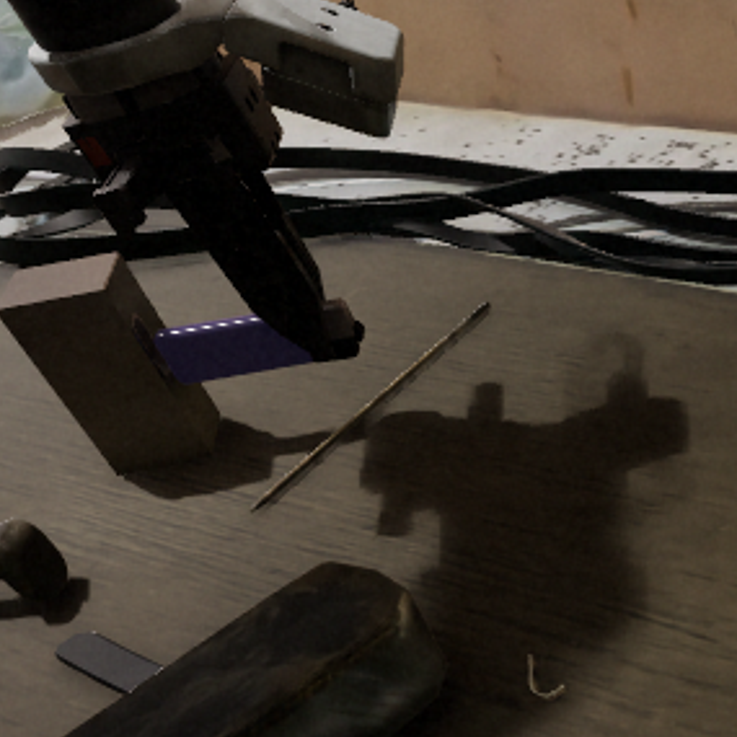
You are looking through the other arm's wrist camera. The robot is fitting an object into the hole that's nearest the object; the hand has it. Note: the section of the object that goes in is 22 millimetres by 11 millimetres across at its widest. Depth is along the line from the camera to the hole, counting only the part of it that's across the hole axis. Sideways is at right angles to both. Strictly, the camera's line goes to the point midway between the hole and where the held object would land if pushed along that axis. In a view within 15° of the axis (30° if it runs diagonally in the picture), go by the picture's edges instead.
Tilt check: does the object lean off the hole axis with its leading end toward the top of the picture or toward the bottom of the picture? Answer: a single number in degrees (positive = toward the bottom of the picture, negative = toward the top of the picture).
-1
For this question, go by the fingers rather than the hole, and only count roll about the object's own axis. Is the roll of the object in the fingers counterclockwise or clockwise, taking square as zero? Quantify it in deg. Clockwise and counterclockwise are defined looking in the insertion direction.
3 deg clockwise
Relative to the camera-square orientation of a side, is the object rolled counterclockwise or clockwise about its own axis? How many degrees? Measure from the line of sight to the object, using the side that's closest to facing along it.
19 deg counterclockwise
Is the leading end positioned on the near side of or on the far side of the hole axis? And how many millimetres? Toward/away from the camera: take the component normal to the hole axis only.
Can't tell exactly from this view: probably between 5 mm to the near side and 8 mm to the far side. I'd look again from closer, or from another side.
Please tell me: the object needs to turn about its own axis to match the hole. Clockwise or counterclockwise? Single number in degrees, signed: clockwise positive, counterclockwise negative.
-3
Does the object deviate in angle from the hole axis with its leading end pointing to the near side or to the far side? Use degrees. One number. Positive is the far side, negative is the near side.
4
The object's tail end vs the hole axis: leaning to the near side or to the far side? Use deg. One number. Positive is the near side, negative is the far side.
4
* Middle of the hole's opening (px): (152, 346)
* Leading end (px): (166, 358)
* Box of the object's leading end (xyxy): [150, 333, 181, 383]
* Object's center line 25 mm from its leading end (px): (225, 348)
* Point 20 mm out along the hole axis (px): (200, 337)
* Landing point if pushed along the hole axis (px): (162, 359)
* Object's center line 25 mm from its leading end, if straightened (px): (226, 346)
